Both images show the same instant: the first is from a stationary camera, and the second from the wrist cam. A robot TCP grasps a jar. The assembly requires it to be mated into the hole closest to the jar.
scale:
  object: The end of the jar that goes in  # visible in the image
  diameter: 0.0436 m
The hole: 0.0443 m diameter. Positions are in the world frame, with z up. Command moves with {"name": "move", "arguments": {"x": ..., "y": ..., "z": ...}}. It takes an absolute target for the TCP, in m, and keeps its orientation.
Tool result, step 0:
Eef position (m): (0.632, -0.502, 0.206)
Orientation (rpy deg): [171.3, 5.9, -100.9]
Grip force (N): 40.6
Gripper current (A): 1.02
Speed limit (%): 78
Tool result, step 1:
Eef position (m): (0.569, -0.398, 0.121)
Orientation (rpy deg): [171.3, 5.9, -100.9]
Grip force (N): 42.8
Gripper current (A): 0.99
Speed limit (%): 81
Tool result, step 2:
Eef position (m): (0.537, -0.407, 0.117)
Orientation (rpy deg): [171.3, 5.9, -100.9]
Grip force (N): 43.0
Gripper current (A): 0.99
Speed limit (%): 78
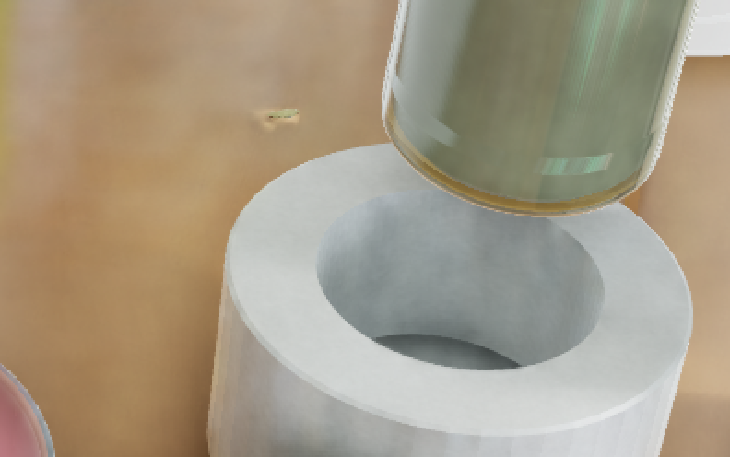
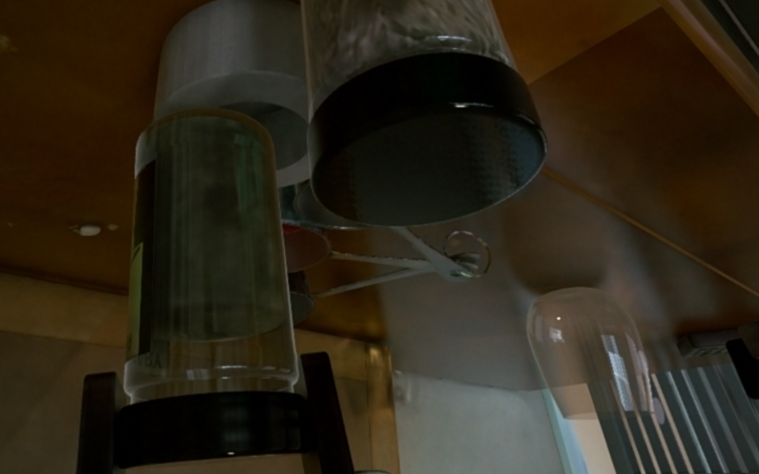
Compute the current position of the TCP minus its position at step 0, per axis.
(-0.095, 0.095, -0.089)

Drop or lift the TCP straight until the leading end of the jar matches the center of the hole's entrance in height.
{"name": "move", "arguments": {"x": 0.537, "y": -0.407, "z": 0.103}}
